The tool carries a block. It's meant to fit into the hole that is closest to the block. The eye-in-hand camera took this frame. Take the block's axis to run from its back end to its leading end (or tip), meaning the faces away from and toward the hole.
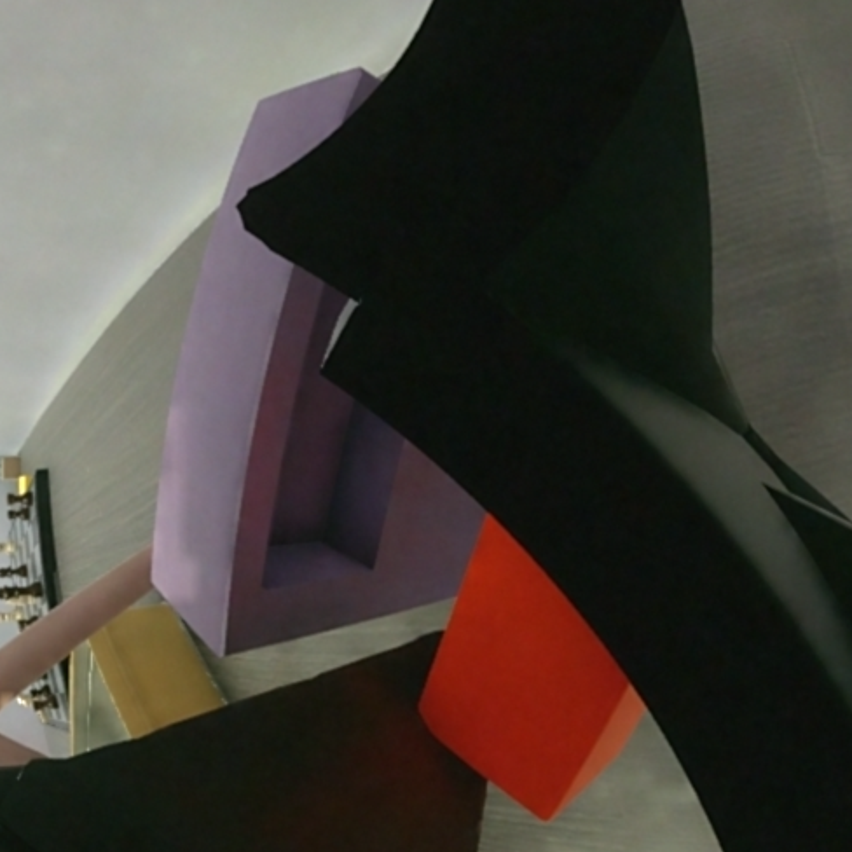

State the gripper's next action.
Tilt the block's back end 6 degrees up in the image, pivoting on its leading end. Shift the block 8.1 mm up in the image and 12.1 mm closer to the camera. Then push it straight in.

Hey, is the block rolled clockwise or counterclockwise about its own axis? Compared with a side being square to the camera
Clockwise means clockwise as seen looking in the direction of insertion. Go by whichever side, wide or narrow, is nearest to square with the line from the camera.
counterclockwise
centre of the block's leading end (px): (511, 568)
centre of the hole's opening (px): (351, 437)
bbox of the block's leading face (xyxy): [411, 400, 607, 719]
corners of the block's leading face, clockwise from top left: (525, 400), (607, 420), (502, 675), (411, 719)
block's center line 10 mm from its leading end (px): (565, 601)
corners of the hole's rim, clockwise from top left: (330, 262), (441, 304), (373, 571), (260, 590)
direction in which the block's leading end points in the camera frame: [-0.76, -0.43, 0.49]
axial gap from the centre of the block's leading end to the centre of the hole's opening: 29.9 mm
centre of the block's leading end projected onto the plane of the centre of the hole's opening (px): (375, 501)
